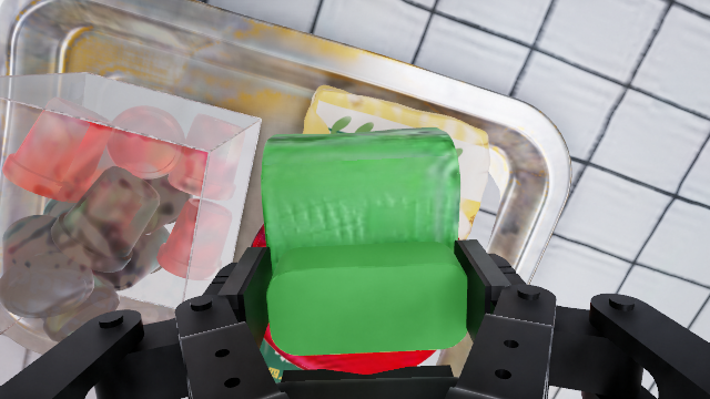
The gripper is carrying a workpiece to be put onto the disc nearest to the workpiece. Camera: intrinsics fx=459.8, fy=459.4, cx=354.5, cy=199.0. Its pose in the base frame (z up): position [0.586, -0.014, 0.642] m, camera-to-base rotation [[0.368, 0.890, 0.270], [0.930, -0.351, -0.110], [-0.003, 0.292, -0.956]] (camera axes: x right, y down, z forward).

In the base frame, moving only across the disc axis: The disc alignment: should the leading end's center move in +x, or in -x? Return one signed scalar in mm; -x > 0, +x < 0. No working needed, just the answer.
-34.5

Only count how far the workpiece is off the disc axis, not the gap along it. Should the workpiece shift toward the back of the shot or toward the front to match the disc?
Toward the back

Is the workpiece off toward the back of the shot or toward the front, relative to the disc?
Toward the front

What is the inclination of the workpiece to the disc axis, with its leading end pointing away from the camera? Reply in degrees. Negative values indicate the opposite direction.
+2

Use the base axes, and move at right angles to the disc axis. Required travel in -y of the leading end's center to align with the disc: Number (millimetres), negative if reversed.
+14.0

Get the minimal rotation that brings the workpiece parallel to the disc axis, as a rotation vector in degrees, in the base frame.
[1, 2, 0]

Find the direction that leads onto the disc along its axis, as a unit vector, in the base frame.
[0.00, 0.00, -1.00]
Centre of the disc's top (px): [357, 289]
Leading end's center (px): [358, 209]
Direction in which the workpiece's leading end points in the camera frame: [-0.01, -0.26, 0.97]
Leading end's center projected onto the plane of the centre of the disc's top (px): [358, 207]
